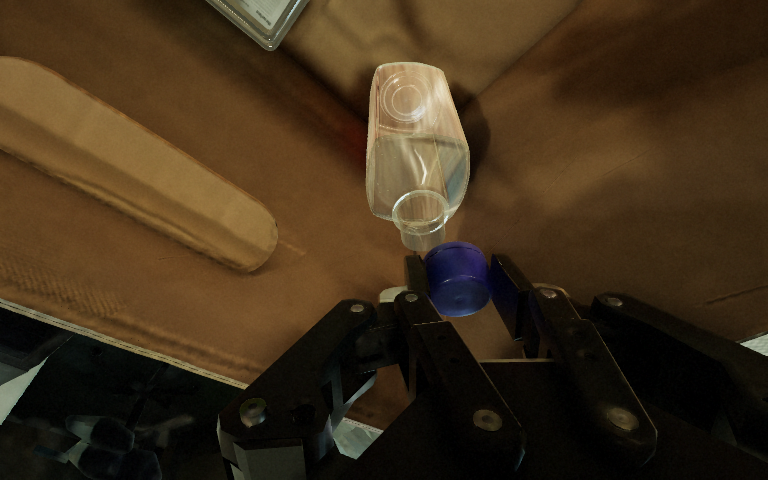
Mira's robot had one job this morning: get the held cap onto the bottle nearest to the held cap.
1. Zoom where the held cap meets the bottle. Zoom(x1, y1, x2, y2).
zoom(380, 190, 540, 350)
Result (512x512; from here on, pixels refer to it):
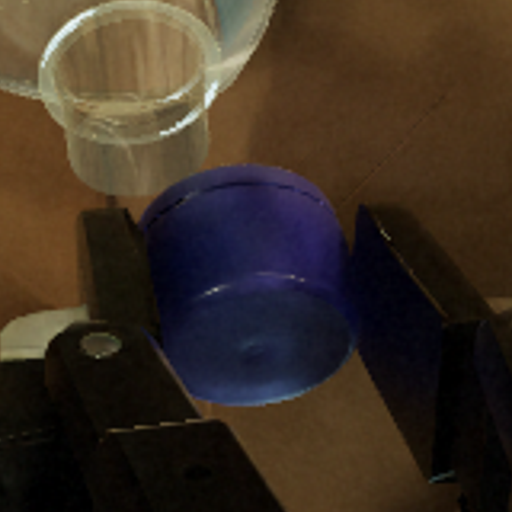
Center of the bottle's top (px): (138, 149)
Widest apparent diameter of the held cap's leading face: 203 px
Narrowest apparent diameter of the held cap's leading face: 135 px
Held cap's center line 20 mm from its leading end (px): (253, 339)
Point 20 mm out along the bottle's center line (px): (149, 239)
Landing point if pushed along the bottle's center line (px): (214, 136)
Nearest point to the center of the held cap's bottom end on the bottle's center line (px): (150, 245)
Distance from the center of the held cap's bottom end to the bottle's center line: 12.4 mm
